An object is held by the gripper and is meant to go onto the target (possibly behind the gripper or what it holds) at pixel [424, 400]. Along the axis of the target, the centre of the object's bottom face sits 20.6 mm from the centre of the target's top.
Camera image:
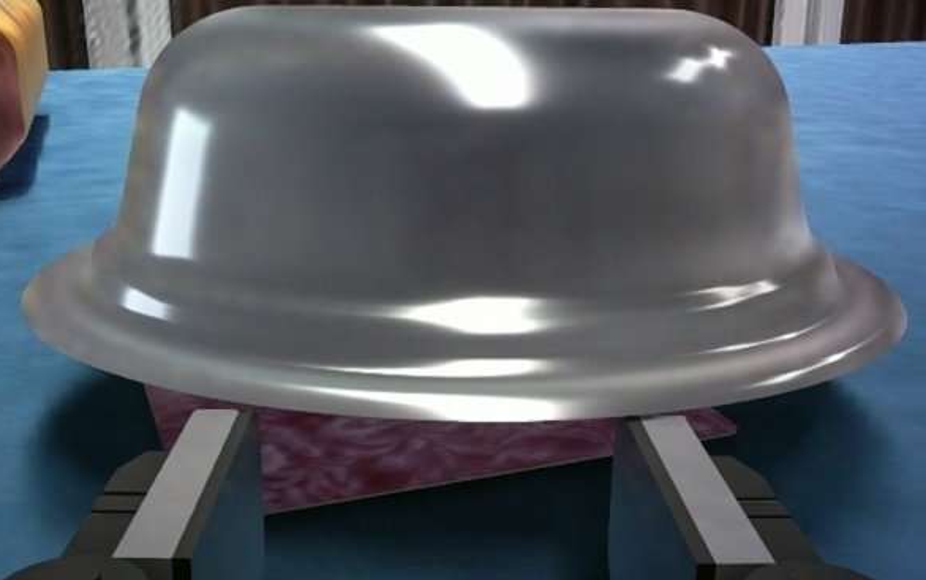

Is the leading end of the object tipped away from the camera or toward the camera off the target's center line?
toward
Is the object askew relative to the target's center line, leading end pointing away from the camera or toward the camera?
toward
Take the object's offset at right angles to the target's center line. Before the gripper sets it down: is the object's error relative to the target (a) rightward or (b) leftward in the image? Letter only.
a
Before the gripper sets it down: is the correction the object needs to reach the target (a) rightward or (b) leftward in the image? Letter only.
b
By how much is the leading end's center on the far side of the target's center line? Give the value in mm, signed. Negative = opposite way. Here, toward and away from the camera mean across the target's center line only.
+4.1
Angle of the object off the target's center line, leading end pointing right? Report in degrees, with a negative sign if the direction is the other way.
-1
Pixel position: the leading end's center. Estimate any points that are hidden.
(458, 275)
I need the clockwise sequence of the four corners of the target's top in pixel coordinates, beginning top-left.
(138, 373), (582, 317), (748, 431), (186, 526)
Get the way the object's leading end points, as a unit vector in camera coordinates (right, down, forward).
[-0.01, 0.96, 0.26]
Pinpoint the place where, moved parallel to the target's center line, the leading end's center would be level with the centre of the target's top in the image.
(458, 391)
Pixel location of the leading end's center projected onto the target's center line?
(423, 283)
